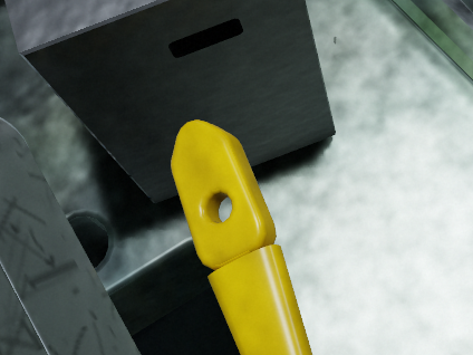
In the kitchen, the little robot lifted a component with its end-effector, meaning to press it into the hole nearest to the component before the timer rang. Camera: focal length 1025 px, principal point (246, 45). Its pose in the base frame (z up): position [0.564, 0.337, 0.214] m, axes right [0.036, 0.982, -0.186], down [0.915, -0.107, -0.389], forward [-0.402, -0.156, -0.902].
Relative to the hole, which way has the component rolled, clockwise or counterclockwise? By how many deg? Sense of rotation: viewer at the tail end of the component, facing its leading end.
counterclockwise, 19°
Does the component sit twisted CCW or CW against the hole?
It sits twisted 19° CCW.
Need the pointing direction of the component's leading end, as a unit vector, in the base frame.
[-0.95, -0.31, 0.01]
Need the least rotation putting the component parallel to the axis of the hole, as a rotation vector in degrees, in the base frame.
[0, 0, -1]
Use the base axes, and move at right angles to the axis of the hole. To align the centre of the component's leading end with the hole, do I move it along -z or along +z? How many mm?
-z, 2.4 mm
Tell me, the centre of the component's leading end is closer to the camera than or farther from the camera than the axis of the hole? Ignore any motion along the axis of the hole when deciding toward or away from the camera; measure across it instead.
closer
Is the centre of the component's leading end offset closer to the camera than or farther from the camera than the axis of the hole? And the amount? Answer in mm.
closer, 1.7 mm
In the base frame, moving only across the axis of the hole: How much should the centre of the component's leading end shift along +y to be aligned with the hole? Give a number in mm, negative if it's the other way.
6.9
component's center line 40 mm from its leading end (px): (269, 333)
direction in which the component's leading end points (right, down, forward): [-0.34, -0.84, 0.42]
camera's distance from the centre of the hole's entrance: 19.7 cm
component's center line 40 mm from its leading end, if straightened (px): (266, 334)
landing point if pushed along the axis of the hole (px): (168, 47)
